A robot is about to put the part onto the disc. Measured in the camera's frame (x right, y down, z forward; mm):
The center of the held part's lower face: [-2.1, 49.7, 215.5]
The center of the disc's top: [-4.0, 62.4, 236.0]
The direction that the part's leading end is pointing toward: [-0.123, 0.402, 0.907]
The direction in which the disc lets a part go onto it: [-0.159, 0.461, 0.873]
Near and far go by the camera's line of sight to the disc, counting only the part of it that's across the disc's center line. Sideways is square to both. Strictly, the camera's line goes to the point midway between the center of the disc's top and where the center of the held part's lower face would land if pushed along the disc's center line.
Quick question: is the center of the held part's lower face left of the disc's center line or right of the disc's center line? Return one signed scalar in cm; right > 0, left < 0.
-0.25
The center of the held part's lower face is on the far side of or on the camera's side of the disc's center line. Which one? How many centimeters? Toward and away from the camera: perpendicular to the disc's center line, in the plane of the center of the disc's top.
far side, 0.05 cm
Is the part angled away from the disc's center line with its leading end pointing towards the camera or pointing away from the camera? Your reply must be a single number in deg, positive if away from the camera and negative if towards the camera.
4
